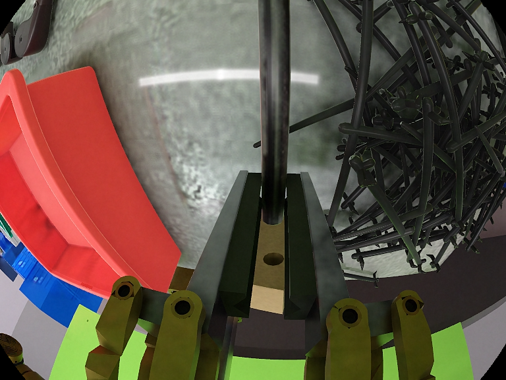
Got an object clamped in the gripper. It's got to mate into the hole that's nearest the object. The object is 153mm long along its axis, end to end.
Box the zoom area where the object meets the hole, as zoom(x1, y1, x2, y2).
zoom(220, 150, 360, 290)
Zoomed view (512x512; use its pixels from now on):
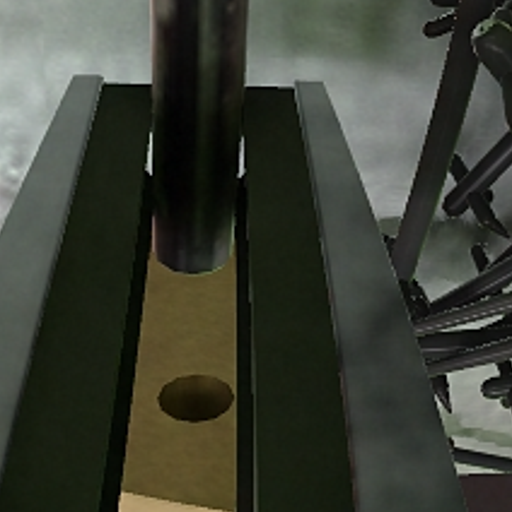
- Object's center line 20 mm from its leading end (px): (196, 159)
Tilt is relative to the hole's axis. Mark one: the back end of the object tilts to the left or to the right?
right
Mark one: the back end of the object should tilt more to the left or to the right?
left
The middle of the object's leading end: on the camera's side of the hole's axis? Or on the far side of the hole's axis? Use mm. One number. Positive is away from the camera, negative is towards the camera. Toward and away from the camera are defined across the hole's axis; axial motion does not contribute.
4
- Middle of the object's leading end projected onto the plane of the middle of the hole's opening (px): (198, 382)
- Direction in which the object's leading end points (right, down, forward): [0.03, 0.81, 0.58]
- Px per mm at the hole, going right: 5.3
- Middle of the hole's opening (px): (195, 397)
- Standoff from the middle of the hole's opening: 34 mm
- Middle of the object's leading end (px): (192, 258)
